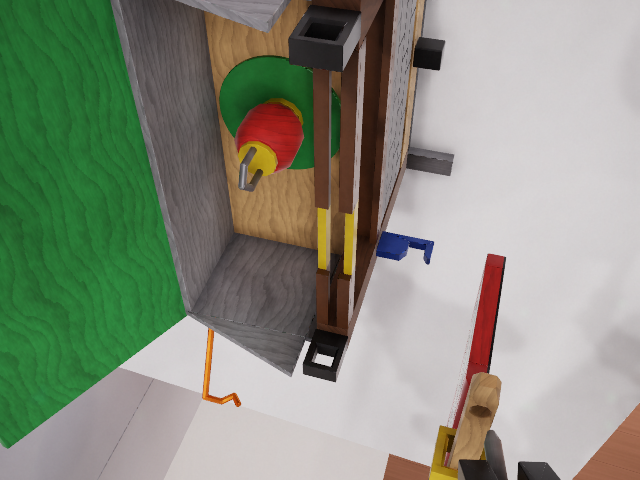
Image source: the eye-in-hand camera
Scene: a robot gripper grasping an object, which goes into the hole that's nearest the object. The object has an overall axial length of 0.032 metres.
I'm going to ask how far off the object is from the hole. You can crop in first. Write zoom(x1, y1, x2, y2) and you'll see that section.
zoom(430, 380, 530, 480)
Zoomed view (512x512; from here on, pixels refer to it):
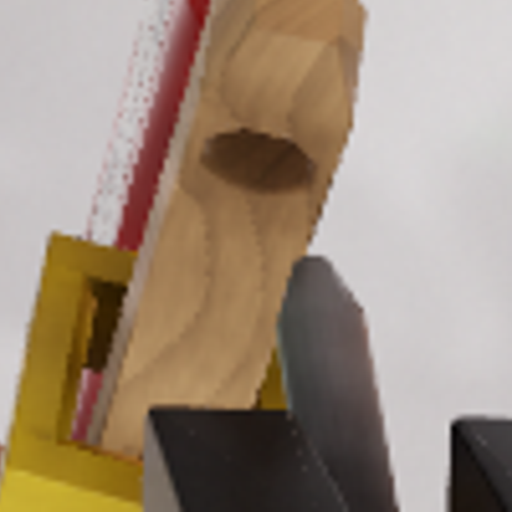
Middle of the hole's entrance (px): (259, 163)
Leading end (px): (310, 260)
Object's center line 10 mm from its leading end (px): (335, 415)
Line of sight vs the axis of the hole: 58°
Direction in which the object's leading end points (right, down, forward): [0.04, -0.70, 0.71]
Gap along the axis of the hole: 3.3 mm
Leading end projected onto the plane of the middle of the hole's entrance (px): (316, 212)
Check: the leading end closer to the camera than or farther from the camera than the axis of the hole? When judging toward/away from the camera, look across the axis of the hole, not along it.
Farther
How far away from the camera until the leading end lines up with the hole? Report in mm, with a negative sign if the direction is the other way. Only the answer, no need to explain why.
-4.2
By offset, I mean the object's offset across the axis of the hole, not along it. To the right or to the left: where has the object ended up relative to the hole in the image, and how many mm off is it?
To the right, 3.7 mm
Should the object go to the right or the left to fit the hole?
It should go to the left.
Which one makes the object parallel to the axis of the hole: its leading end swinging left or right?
Right
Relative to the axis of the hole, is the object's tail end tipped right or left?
Right
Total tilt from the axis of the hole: 15°
